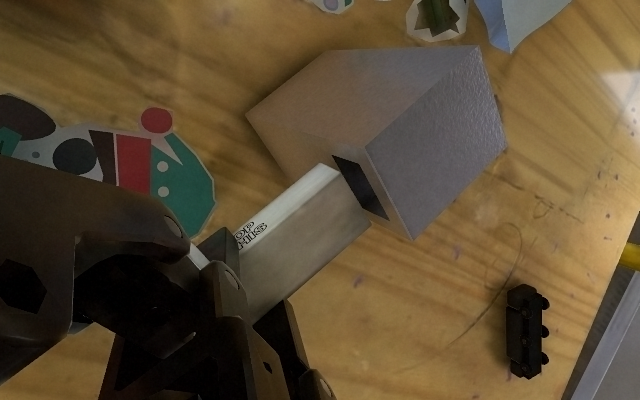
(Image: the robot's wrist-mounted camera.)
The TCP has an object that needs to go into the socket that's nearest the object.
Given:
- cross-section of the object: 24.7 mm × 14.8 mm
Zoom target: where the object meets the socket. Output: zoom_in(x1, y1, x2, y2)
zoom_in(200, 100, 460, 360)
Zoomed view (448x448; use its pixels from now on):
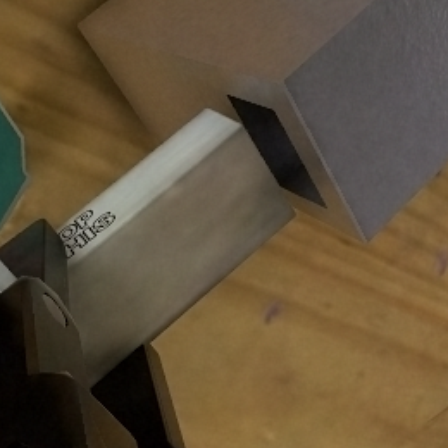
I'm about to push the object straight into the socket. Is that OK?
No. Swing the object's tail end 2° toward the bottom of the picture and 4° nearer to the camera, pivoting on its leading end. Shift the object 1.9 mm toward the bottom of the picture and 5.8 mm nearer to the camera. Then guide it straight in.
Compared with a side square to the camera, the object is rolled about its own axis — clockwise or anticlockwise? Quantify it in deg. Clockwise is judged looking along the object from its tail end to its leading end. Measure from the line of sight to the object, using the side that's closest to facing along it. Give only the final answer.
clockwise, 33°
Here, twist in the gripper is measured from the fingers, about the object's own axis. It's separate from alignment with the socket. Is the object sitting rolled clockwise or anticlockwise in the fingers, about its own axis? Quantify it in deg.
clockwise, 11°
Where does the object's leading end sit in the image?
[252, 160]
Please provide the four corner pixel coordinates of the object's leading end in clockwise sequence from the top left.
[207, 105], [243, 123], [298, 215], [261, 192]
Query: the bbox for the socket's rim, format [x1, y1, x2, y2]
[225, 93, 328, 209]
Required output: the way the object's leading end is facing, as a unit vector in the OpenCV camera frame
[0.76, -0.63, 0.18]
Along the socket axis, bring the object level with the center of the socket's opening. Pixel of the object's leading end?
[263, 151]
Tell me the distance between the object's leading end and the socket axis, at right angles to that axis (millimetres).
6.1 mm
